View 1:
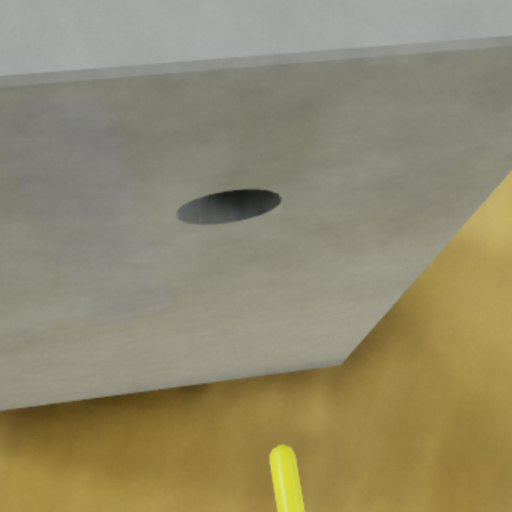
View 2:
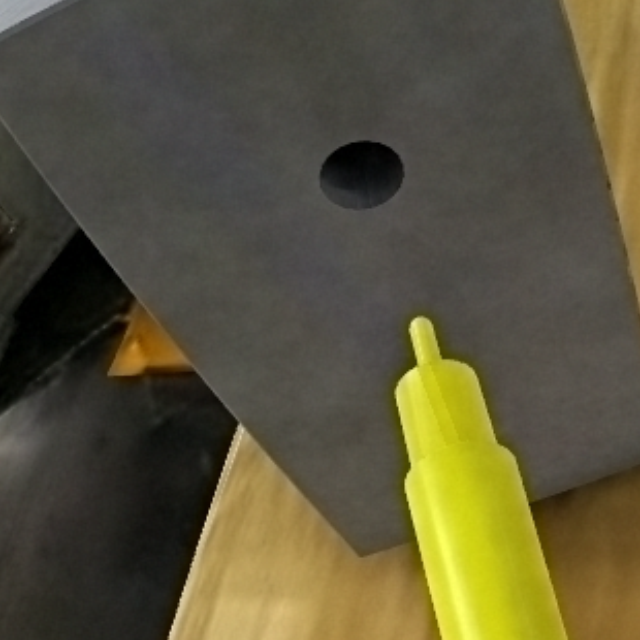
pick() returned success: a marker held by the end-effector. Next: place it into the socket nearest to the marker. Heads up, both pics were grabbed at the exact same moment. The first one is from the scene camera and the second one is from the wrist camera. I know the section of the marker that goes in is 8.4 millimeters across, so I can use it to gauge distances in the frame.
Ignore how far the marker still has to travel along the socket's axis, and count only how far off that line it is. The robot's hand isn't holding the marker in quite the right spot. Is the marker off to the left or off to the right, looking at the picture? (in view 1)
It's off to the right.
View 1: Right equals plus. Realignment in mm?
-1.6 mm
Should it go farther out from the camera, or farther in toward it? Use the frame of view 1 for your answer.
Farther in toward the camera, 4.2 mm.
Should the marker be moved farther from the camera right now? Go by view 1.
No
